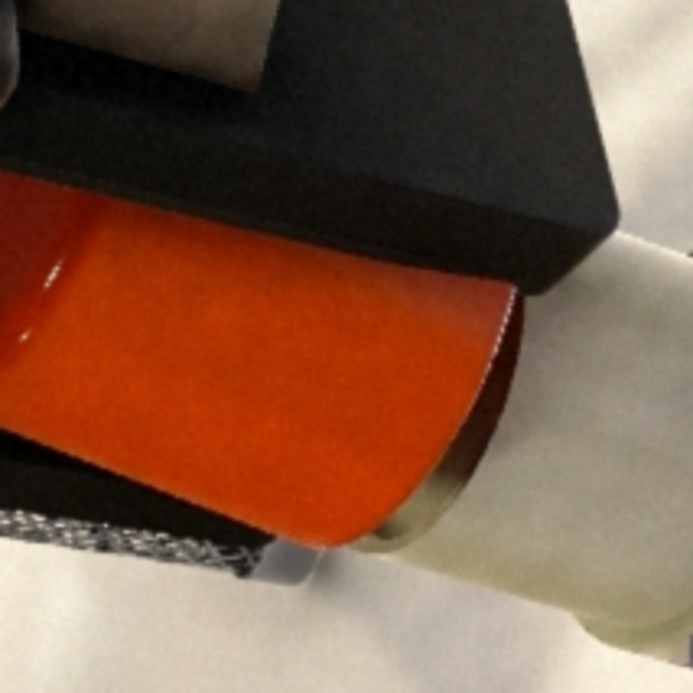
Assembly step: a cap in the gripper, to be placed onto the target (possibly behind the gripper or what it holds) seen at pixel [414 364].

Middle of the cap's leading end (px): (392, 329)
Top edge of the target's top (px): (473, 179)
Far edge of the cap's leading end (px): (304, 302)
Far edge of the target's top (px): (330, 337)
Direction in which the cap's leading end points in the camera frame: [0.83, 0.38, 0.40]
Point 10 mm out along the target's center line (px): (272, 319)
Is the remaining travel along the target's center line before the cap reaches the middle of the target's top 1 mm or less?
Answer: No
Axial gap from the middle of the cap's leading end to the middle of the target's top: 4.7 mm
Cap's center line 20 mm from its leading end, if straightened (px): (87, 229)
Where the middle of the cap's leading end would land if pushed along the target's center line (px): (459, 350)
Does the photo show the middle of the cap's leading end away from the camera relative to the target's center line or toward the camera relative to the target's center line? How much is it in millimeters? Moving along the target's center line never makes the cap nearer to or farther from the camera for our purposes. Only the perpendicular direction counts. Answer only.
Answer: Toward, 4.7 mm
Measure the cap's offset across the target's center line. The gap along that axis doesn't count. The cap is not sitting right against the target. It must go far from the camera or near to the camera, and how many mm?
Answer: Far from the camera, by 4.7 mm.
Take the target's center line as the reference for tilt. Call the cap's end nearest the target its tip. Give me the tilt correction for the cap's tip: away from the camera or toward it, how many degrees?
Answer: Away from the camera, 3°
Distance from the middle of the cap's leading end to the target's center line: 5.0 mm
